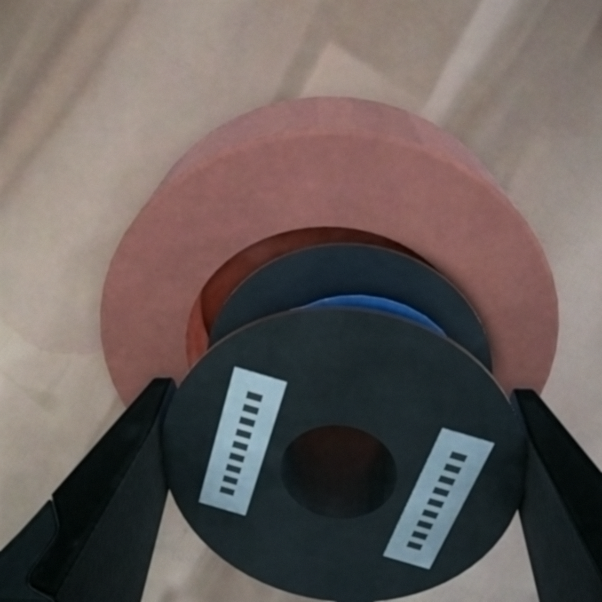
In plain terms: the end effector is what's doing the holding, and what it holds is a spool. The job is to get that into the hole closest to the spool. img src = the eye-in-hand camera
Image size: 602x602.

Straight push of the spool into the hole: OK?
No. Tilt the spool's rear end 4° right and 6° away from the camera, pivoting on its leading end. Shift the spool 5 mm left and 3 mm towards the camera. Then slide it straight in.
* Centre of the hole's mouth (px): (325, 356)
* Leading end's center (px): (345, 377)
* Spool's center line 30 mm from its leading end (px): (339, 452)
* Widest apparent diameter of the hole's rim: 283 px
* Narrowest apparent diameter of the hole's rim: 232 px
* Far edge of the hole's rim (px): (329, 460)
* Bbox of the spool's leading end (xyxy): [207, 243, 491, 488]
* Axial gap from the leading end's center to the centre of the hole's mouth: 5 mm
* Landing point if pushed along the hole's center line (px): (345, 364)
